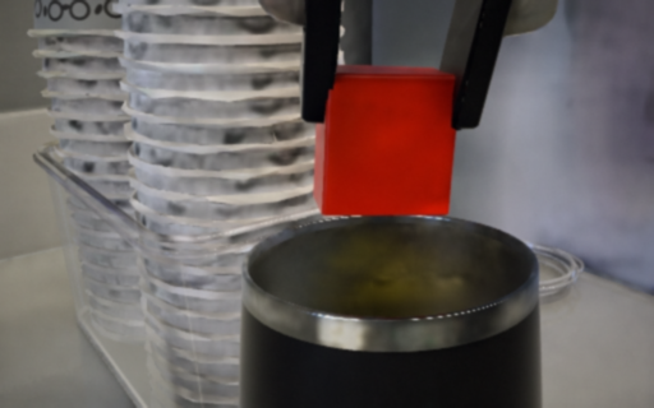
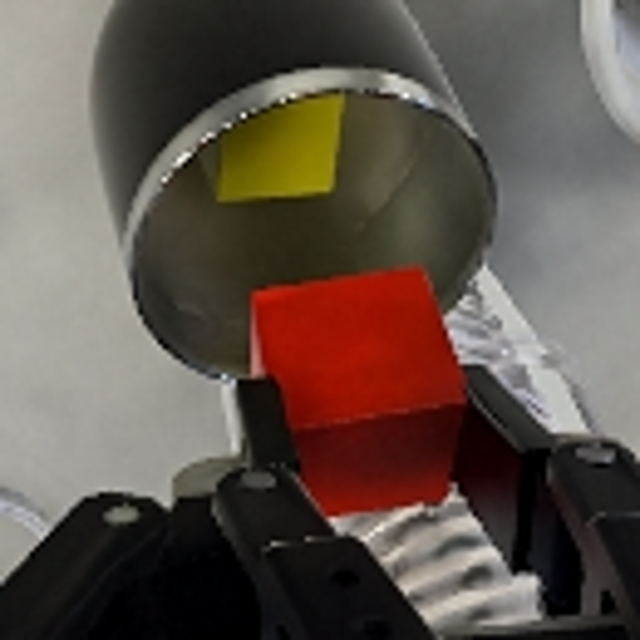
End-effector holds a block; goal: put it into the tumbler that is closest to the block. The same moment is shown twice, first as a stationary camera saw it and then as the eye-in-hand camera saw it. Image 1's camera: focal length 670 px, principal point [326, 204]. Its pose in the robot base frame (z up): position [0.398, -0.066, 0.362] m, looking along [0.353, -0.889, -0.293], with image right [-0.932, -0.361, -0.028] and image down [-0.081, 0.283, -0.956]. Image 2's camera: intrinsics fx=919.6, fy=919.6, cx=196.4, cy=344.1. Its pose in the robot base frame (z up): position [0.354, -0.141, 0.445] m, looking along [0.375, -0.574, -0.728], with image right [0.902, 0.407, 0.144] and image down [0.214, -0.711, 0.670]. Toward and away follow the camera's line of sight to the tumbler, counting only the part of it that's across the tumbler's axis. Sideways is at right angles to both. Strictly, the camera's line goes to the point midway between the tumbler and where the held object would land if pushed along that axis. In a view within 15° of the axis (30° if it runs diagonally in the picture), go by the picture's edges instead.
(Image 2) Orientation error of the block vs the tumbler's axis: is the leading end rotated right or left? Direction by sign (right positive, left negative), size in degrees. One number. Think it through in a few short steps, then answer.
Leading end at [331, 324]
30 mm back along its center line: [357, 443]
If it were straight, that would be at [372, 429]
The difference has a component of 18.6 px left
At about 5.39 px/mm, that's 18.6 / 5.39 = 3.5 mm
Its tail end leans asin(3.5 / 30) = 7° that way, so its leading end points right
Final answer: 7

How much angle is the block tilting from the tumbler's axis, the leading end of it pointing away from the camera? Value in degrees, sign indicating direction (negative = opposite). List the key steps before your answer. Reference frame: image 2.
If it were straight, the block would be seen about 44° from end-on
It's seen about 50° from end-on
Its tail end leans 50 - 44 = 6° away from the camera, so its leading end points toward the camera
Final answer: -6

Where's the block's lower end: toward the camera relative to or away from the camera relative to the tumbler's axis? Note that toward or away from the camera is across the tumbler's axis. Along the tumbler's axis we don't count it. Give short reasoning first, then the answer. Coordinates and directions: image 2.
Image 2: leading end at [331, 324], tumbler at [314, 257]
Image 1: leading end at [377, 207], tumbler at [387, 257]
Let g be the gap along the axis, d the offset away from image 2's camera, and s the offset to the right in image 2
s ≈ -1.8 mm
In image 2 it looks 14.2 mm out along the axis: 0.65 g + 0.76 d + 0.01 s = 14.2
In image 1 it looks 13.9 mm out along the axis: 0.93 g + 0.32 d - 0.18 s = 13.9
Solving: g = 11.6 mm, d = 8.8 mm
Final answer: Away
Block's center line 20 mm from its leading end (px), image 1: [381, 135]
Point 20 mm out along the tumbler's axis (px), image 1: [387, 186]
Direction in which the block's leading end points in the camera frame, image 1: [-0.04, 0.99, 0.17]
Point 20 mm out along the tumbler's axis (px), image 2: [339, 318]
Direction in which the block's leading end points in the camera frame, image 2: [-0.07, -0.76, 0.64]
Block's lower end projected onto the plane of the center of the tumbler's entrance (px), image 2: [318, 289]
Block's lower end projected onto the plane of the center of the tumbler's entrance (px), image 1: [377, 246]
